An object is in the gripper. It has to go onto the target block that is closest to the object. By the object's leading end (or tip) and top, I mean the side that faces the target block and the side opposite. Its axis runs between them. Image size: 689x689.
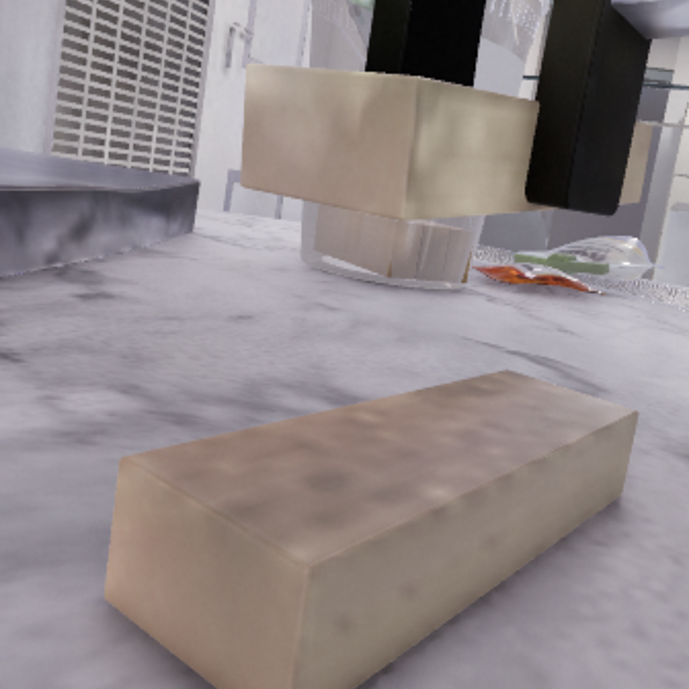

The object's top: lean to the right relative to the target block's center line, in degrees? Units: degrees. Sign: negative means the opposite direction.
-3

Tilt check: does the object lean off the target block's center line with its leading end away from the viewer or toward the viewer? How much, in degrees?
5° away

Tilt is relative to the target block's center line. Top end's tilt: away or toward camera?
toward
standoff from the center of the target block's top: 29.5 mm
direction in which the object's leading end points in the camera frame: [-0.11, 0.97, 0.22]

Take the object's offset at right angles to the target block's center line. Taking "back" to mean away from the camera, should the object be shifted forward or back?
forward
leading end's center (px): (483, 197)
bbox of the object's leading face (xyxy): [237, 184, 640, 222]

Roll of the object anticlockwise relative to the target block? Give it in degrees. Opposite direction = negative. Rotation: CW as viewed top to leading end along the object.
1

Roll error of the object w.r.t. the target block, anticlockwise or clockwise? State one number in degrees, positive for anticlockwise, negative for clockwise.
1
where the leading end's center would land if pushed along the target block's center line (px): (451, 379)

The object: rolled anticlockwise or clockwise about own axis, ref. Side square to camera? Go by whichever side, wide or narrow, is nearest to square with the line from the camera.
clockwise
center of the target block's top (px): (448, 427)
